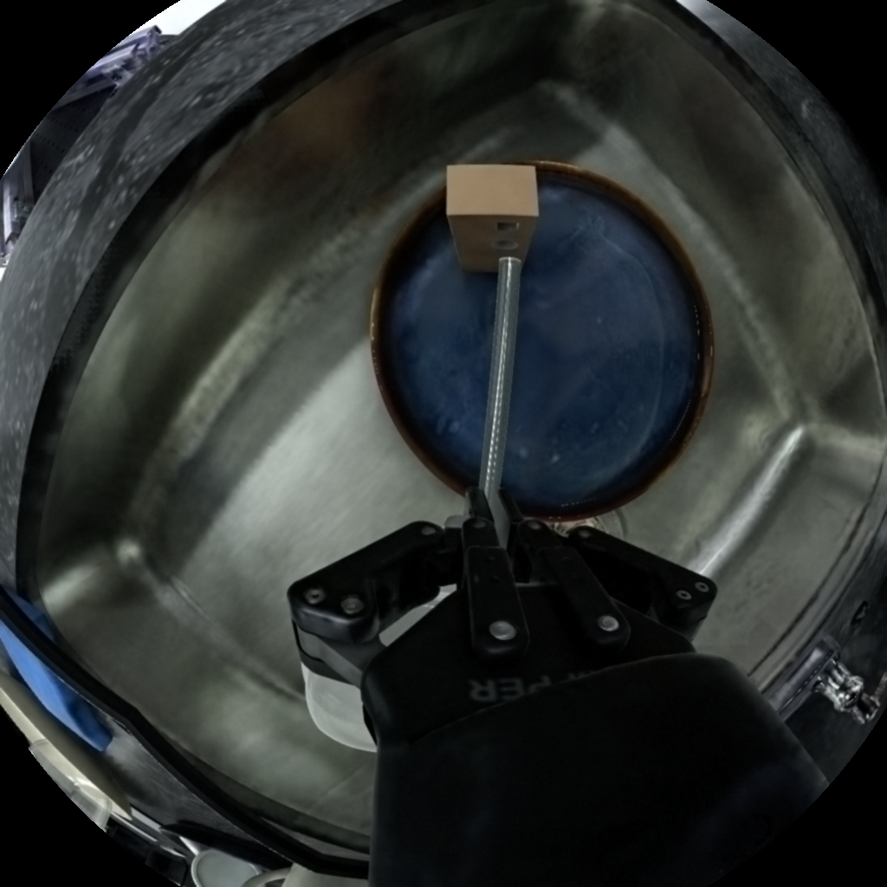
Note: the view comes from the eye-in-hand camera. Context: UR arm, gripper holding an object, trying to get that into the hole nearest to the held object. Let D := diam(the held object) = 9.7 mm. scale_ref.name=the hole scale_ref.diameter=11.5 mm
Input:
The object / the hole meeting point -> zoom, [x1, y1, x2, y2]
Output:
[450, 220, 570, 340]
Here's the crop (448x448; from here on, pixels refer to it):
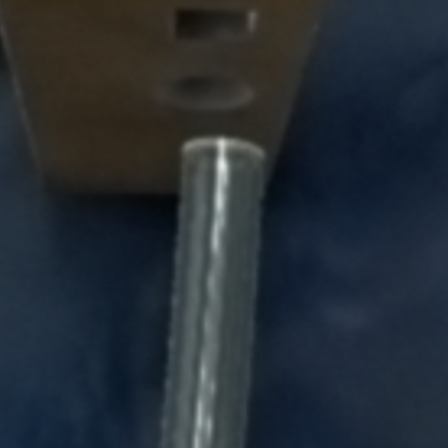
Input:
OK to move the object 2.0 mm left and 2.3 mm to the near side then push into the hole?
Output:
No. Swing the object's rear end 4° right, pivoting on its leading end. Then make that move, and slide it straight in.
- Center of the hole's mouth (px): (205, 94)
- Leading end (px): (223, 151)
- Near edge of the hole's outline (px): (205, 77)
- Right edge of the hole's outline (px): (253, 95)
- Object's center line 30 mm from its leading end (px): (207, 383)
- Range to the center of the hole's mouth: 17.0 cm
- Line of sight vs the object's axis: 70°
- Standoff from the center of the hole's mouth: 6.9 mm
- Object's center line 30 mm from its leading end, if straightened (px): (225, 385)
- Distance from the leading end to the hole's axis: 3.0 mm
